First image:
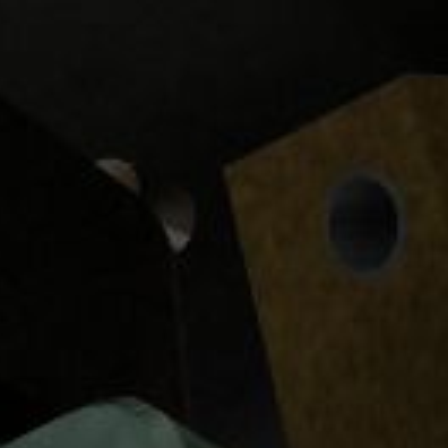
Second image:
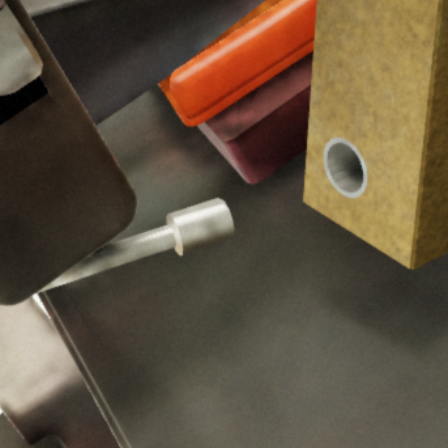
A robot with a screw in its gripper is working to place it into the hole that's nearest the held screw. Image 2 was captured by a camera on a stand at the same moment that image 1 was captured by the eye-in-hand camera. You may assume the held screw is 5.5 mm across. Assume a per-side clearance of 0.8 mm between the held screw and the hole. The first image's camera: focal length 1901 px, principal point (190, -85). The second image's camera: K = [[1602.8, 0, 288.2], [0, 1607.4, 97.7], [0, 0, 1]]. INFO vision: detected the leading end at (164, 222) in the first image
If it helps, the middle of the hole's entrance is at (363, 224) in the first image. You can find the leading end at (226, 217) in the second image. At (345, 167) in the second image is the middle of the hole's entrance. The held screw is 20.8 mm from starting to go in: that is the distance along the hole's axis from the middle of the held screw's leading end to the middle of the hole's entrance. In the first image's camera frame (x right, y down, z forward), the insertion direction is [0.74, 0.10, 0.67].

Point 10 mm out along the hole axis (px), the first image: (271, 225)
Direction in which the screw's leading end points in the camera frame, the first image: [0.54, 0.34, 0.77]
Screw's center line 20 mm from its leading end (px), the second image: (79, 266)
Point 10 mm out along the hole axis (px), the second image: (290, 191)
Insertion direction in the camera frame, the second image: [0.74, -0.28, 0.61]
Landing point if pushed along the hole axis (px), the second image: (343, 167)
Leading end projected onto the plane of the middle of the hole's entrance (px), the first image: (365, 220)
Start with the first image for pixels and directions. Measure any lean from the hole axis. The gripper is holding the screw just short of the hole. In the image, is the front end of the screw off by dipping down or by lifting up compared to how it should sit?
down
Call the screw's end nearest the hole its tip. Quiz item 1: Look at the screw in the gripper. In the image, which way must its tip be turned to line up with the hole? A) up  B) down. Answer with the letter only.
A
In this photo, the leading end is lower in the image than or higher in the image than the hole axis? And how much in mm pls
Higher, 0.3 mm
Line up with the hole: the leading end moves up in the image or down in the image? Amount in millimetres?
Down, 0.3 mm
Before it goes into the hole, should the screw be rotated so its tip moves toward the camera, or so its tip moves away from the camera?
It should be rotated so its tip moves toward the camera.
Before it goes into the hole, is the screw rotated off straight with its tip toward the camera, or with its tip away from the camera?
It's rotated with its tip away from the camera.
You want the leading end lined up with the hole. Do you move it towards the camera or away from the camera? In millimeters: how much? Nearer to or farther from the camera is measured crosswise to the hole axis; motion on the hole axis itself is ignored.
Away, 0.3 mm
